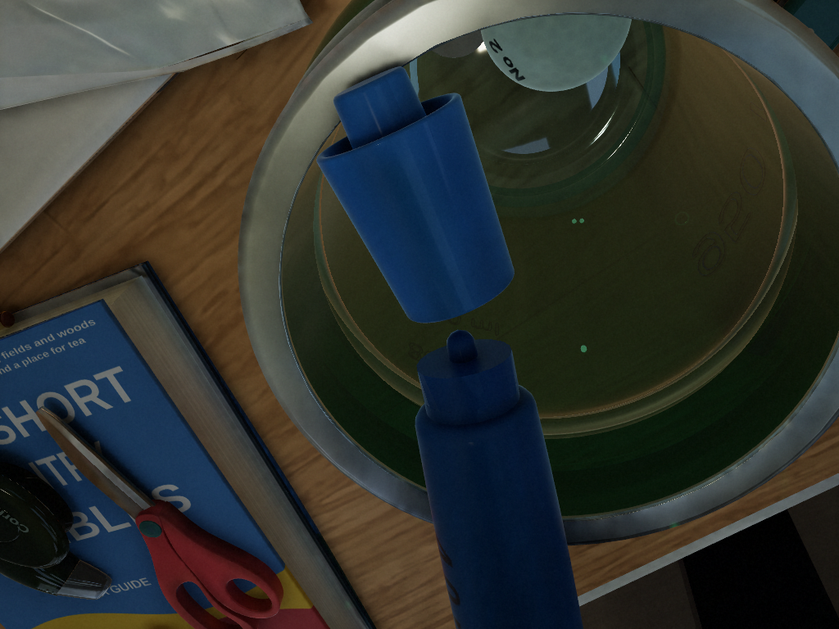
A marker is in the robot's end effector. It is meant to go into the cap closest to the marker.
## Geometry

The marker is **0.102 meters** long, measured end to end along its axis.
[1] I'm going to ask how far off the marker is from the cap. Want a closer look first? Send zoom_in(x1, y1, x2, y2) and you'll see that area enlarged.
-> zoom_in(230, 219, 640, 629)
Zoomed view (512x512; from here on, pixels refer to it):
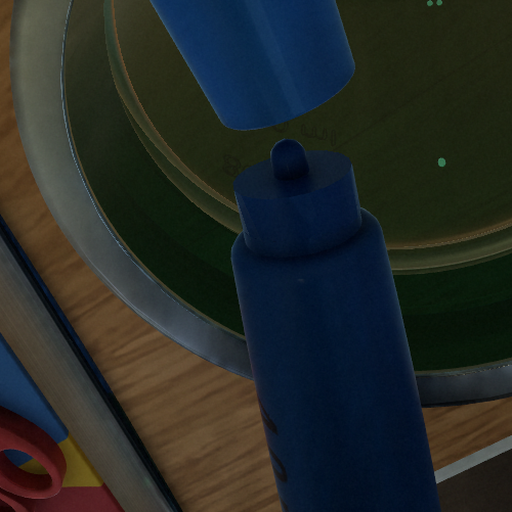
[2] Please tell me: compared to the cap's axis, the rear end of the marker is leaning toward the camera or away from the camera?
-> Toward
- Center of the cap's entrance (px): (287, 92)
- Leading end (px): (284, 139)
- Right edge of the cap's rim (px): (348, 65)
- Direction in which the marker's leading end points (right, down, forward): [-0.21, -0.93, -0.29]
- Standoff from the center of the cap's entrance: 4.6 mm
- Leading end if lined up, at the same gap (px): (305, 132)
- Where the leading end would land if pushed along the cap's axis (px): (267, 100)
